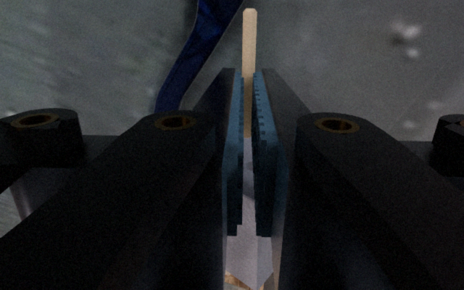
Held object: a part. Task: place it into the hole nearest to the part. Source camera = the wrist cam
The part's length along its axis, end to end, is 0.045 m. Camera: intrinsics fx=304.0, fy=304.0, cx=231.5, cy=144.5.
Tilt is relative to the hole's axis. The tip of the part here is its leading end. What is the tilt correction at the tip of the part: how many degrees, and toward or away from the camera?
4.8° away from the camera

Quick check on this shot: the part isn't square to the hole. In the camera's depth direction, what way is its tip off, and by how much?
Toward the camera, 4.8°

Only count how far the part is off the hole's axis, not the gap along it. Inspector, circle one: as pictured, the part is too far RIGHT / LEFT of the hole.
Left

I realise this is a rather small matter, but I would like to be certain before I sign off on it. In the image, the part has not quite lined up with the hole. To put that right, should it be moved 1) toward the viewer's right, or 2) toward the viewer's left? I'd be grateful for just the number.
1
